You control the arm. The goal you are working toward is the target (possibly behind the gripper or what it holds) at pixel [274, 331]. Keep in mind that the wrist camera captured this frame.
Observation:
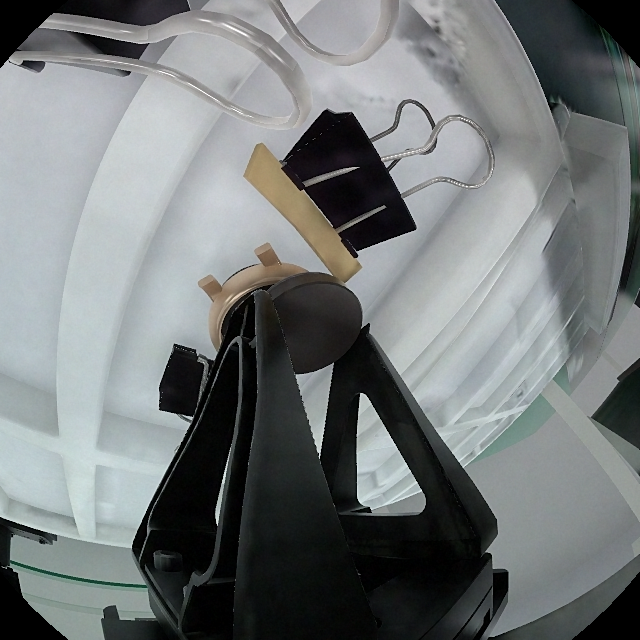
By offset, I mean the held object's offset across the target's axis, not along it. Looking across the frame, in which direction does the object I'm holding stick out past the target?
To the right.
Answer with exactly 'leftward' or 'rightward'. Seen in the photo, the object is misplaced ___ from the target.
rightward
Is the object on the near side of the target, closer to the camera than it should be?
Yes
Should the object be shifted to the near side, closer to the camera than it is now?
No
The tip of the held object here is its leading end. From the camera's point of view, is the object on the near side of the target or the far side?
The near side.
